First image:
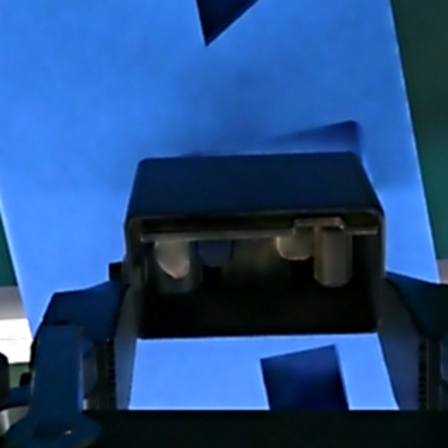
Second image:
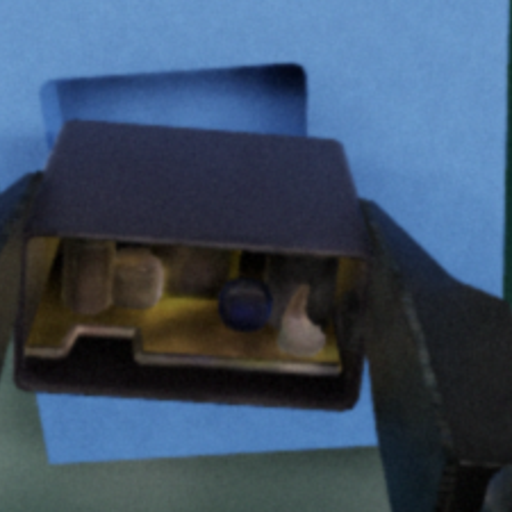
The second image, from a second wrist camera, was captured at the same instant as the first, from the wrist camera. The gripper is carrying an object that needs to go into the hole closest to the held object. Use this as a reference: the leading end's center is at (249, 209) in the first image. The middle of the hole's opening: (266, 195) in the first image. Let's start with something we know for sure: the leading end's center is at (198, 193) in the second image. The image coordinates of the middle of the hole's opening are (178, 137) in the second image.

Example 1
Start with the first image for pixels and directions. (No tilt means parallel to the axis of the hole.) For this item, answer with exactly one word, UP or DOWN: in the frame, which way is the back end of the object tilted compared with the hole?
DOWN
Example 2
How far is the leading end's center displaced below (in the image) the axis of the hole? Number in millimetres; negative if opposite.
-1.3
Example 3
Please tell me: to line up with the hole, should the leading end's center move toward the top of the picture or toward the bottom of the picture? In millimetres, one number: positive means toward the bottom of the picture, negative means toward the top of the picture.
1.3
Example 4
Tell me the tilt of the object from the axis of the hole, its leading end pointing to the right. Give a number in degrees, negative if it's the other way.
0.9
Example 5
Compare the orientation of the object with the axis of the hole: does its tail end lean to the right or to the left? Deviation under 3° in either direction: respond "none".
none
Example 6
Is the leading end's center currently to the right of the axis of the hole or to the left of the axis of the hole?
left
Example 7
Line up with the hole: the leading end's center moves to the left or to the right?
right
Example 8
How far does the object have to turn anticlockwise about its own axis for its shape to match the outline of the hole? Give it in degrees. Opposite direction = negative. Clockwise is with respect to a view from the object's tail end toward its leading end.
9.7
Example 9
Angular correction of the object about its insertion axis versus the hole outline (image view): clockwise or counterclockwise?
counterclockwise
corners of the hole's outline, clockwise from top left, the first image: (149, 161), (361, 118), (381, 229), (173, 271)
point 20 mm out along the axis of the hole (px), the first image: (271, 217)
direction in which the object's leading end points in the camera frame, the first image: [0.03, -0.25, 0.97]
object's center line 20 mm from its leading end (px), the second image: (196, 251)
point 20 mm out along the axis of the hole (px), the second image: (171, 188)
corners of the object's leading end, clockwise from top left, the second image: (60, 114), (346, 136), (328, 268), (55, 249)
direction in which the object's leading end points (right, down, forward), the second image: [-0.02, -0.29, 0.96]
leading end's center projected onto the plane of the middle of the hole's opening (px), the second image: (202, 146)
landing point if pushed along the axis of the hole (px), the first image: (245, 190)
